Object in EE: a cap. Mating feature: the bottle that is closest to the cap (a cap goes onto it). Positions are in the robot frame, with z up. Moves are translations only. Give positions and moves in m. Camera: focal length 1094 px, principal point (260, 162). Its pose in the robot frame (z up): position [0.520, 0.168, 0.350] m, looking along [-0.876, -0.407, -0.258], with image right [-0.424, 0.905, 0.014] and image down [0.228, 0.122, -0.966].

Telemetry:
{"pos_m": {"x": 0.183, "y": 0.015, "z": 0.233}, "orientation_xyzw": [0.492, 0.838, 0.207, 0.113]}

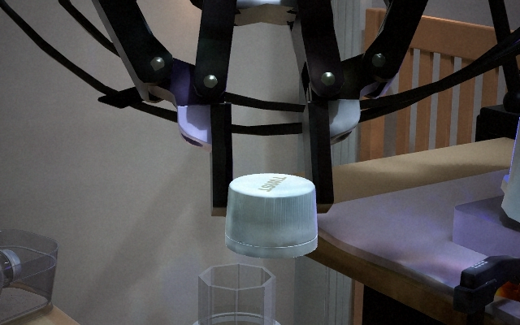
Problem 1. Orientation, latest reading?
[0.492, 0.838, 0.207, 0.113]
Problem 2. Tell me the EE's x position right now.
0.183
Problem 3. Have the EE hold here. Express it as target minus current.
{"x": 0.000, "y": 0.000, "z": 0.000}
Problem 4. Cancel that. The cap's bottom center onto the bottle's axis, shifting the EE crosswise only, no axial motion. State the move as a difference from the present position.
{"x": 0.011, "y": -0.008, "z": 0.000}
